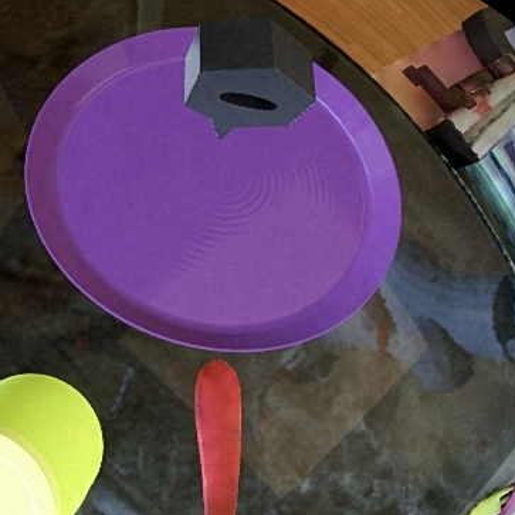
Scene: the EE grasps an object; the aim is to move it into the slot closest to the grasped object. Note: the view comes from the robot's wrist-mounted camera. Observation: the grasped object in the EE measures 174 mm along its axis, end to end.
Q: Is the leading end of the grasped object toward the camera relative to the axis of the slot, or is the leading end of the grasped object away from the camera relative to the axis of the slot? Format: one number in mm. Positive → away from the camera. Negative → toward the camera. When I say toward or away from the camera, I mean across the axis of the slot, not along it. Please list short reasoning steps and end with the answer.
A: Leading end at (217, 359), slot at (248, 101)
Gap along the axis ≈ 117.8 mm
Pushed straight in, it lands at (224, 100)
Its miss has a component of 0.1 px away from the camera
Scale that way ≈ 1.17 px/mm
Offset = 0.1 / 1.17 = 0.1 mm
Answer: +0.1
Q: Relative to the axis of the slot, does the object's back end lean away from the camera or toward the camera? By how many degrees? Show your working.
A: Leading end at (217, 359)
50 mm back along its center line: (216, 484)
If it were straight, that would be at (209, 479)
The difference has a component of 6.8 px toward the camera
At about 0.78 px/mm, that's 6.8 / 0.78 = 8.7 mm
Its back end leans asin(8.7 / 50) = 10° that way, so its leading end points away from the camera
Answer: 10° toward
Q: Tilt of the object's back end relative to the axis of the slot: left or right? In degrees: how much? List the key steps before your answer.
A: Leading end at (217, 359)
50 mm back along its center line: (216, 484)
If it were straight, that would be at (209, 479)
The difference has a component of 7.5 px right
At about 2.42 px/mm, that's 7.5 / 2.42 = 3.1 mm
Its back end leans asin(3.1 / 50) = 4° that way, so its leading end points left
Answer: 4° right
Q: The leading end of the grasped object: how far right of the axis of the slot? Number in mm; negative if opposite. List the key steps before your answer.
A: Leading end at (217, 359), slot at (248, 101)
Gap along the axis ≈ 117.8 mm
Pushed straight in, it lands at (224, 100)
Its miss has a component of 24.1 px left
Scale that way ≈ 2.42 px/mm
Offset = 24.1 / 2.42 = 10.0 mm
Answer: -10.0
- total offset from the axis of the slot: 10.0 mm
